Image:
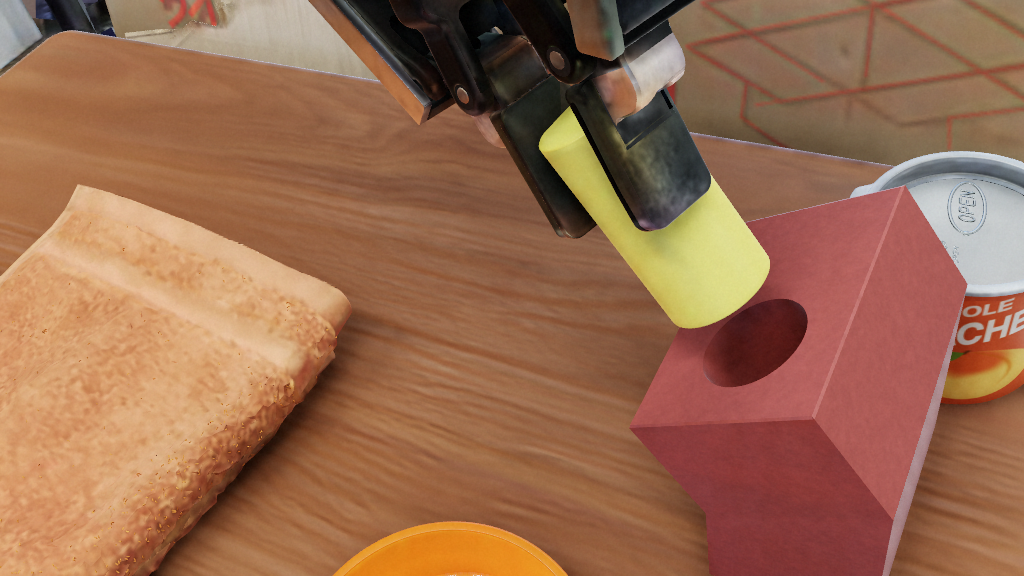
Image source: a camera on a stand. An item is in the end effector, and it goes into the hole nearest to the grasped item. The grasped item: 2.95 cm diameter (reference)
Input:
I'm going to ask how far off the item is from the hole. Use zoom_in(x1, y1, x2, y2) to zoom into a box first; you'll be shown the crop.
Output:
zoom_in(630, 180, 900, 450)
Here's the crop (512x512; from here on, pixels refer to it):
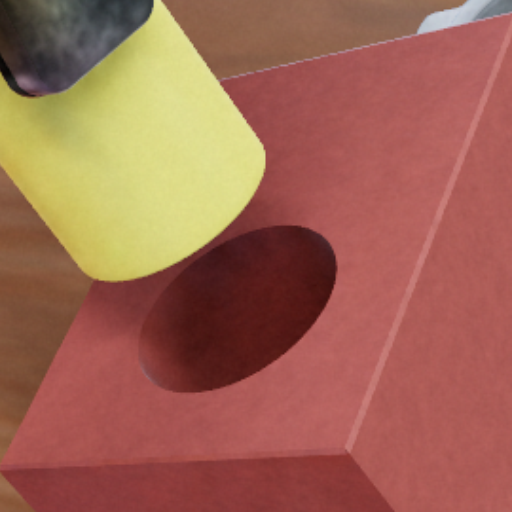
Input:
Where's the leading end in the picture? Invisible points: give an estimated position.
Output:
(169, 206)
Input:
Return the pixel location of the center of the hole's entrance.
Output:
(234, 307)
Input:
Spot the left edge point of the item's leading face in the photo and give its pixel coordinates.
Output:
(81, 269)
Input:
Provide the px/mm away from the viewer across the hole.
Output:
4.1
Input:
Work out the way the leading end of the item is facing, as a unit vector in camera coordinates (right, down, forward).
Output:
[0.60, 0.72, 0.35]
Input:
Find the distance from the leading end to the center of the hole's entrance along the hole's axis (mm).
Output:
17.6 mm
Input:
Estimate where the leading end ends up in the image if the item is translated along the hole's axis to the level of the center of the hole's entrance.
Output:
(236, 291)
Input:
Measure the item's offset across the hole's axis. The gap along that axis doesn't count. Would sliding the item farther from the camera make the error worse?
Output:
Yes
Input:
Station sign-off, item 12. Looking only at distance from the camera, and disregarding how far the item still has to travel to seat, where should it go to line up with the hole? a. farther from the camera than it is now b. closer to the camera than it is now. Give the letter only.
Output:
b
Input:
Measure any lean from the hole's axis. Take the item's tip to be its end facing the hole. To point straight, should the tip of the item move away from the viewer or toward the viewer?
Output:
away
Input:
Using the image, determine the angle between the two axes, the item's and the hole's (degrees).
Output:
3°
